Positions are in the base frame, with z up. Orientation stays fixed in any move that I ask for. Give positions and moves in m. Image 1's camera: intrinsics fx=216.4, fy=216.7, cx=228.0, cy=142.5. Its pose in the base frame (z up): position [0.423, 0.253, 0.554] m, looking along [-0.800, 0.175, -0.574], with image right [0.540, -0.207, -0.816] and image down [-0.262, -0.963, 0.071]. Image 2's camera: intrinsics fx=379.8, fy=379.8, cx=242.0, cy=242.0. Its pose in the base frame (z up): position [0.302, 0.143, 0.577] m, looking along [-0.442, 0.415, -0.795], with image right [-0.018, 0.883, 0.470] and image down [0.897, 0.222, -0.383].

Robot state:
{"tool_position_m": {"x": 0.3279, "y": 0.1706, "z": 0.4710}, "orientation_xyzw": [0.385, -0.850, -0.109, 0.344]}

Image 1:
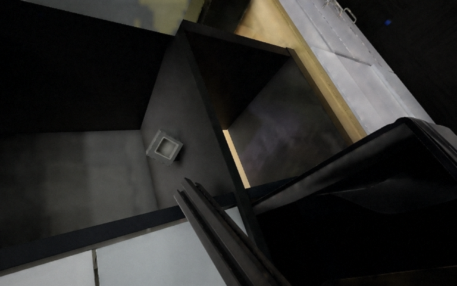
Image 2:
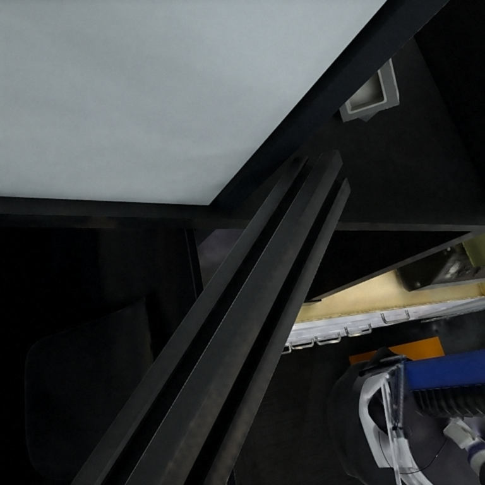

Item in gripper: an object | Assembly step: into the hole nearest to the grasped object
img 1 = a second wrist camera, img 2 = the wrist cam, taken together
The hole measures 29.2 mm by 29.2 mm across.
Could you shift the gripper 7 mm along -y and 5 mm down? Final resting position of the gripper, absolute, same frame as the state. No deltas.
{"x": 0.3279, "y": 0.1636, "z": 0.4660}
